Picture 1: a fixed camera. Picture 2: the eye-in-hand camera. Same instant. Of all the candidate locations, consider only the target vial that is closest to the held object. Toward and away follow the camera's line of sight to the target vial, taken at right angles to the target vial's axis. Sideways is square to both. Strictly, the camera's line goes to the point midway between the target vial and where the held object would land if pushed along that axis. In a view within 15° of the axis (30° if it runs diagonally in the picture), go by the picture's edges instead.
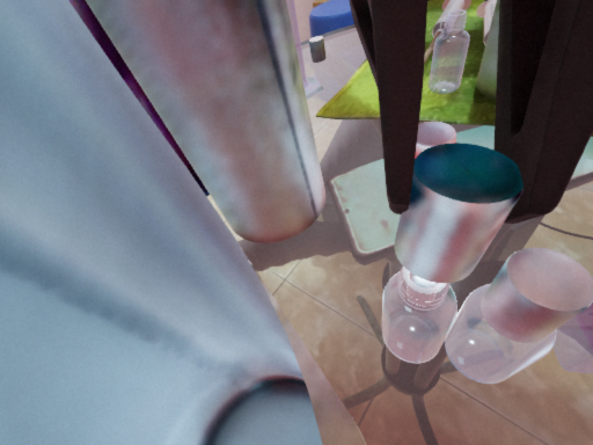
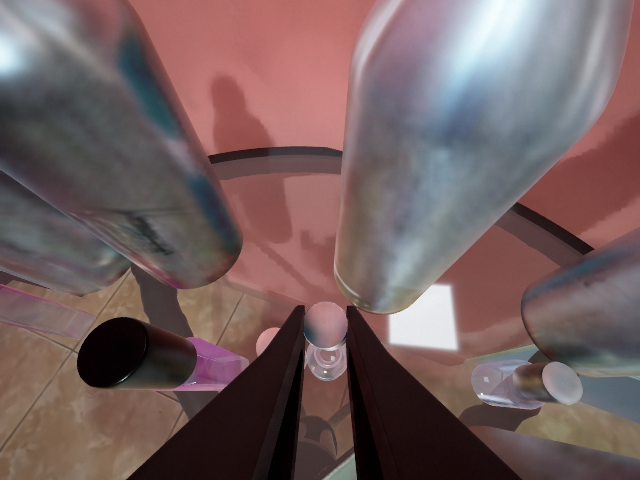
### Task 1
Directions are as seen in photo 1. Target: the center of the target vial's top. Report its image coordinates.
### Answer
(424, 274)

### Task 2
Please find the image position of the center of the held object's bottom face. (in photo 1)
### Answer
(433, 250)

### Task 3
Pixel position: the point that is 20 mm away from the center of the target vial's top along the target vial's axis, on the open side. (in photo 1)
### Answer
(434, 233)

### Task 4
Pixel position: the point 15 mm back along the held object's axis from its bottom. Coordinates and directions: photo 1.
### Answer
(453, 199)

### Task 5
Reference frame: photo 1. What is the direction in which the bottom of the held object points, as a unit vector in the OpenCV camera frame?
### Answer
[0.10, 0.68, 0.72]

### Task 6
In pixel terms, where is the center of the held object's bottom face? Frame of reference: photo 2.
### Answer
(329, 330)

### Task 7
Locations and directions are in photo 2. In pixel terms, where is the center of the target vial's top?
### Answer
(328, 352)

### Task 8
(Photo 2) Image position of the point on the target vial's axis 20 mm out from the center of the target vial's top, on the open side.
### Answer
(328, 346)

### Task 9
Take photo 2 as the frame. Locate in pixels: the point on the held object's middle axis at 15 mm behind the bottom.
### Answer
(326, 326)

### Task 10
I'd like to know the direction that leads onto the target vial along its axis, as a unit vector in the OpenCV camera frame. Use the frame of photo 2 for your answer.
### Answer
[0.01, 0.46, 0.89]

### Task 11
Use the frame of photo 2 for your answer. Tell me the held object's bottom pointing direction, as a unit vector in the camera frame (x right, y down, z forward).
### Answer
[0.11, 0.38, 0.92]

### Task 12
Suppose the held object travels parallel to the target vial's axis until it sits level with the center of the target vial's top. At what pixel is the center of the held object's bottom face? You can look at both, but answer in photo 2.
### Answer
(328, 338)

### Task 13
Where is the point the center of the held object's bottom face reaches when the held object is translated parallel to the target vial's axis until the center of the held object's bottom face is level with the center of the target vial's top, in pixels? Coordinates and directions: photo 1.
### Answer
(422, 294)

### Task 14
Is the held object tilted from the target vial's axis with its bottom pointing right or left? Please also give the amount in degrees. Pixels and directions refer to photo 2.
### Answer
right, 6°

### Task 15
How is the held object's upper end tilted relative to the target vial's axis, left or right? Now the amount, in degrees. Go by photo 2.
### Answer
left, 6°

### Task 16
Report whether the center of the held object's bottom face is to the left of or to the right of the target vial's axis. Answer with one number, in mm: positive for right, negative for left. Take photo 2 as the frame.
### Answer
0

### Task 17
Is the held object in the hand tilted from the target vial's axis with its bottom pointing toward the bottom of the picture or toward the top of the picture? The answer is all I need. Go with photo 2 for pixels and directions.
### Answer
up

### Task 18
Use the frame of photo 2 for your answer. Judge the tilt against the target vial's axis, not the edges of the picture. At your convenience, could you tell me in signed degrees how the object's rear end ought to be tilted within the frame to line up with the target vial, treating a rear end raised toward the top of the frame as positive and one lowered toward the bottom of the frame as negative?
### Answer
+5°

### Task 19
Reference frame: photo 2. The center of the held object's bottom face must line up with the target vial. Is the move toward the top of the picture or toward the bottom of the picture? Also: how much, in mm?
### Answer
down, 6 mm

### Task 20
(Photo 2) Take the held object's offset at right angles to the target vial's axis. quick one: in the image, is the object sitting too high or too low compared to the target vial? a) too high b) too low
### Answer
a

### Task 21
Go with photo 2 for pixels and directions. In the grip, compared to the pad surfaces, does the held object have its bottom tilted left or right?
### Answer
right
